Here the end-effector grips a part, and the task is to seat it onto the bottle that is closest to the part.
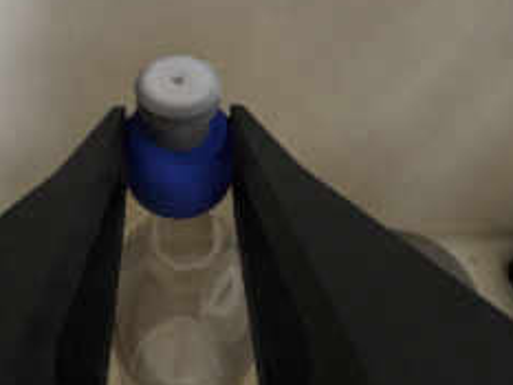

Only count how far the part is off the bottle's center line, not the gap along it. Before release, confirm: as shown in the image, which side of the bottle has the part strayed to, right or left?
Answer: Left

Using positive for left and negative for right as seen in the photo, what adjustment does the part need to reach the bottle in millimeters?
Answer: -2.4 mm

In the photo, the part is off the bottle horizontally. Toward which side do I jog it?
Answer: The right side

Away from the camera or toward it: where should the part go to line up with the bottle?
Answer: Toward it

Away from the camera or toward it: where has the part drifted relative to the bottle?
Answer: Away from it

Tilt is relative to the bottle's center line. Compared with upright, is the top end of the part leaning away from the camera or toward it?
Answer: away

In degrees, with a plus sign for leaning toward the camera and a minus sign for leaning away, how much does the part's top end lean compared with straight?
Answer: -6°
